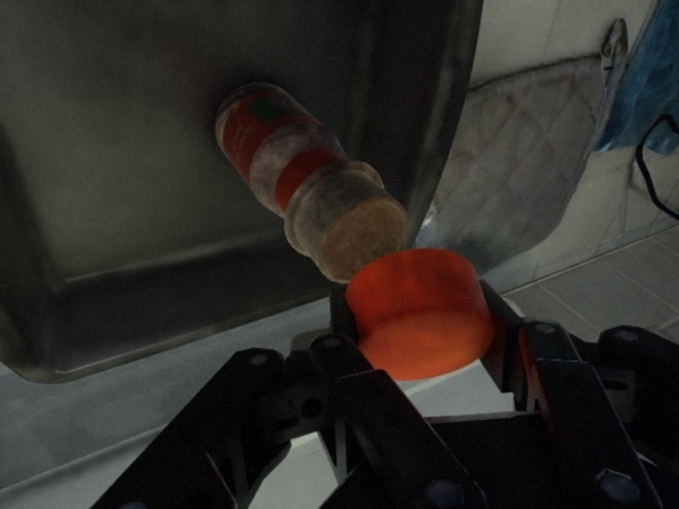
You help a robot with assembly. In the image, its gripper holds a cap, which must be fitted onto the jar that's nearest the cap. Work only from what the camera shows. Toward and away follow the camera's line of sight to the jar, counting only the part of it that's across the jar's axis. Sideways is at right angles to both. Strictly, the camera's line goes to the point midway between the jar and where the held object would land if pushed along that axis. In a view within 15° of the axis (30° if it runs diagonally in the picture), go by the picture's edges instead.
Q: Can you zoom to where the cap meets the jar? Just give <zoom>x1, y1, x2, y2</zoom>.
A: <zoom>230, 140, 500, 410</zoom>
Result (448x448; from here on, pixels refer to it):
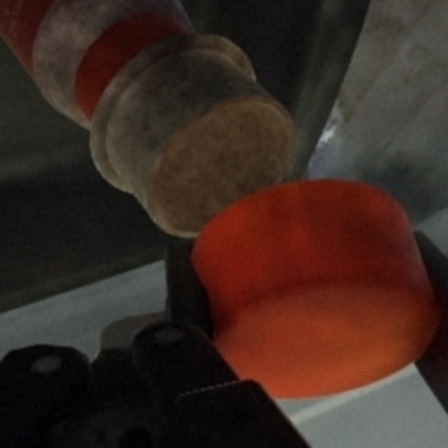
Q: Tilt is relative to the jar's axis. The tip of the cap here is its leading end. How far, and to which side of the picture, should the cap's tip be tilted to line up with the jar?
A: 25° to the left
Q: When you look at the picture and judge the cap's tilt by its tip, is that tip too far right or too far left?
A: The tip is too far right.
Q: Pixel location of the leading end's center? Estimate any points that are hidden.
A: x=299, y=248
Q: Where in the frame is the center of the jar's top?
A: x=224, y=170
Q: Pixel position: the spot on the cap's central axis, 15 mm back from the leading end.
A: x=314, y=313
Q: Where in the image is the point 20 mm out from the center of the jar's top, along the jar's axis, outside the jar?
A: x=275, y=223
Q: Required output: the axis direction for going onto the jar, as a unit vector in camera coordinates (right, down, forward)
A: [-0.49, -0.57, 0.66]
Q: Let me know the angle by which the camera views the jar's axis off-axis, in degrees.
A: 50 deg
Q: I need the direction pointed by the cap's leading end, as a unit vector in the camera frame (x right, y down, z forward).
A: [-0.10, -0.77, 0.63]
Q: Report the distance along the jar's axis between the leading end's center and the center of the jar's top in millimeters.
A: 28 mm
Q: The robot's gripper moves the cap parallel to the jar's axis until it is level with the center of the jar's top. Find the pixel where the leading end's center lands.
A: x=225, y=170
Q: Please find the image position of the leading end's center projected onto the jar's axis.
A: x=298, y=248
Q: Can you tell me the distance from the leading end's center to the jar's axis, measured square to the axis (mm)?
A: 0 mm
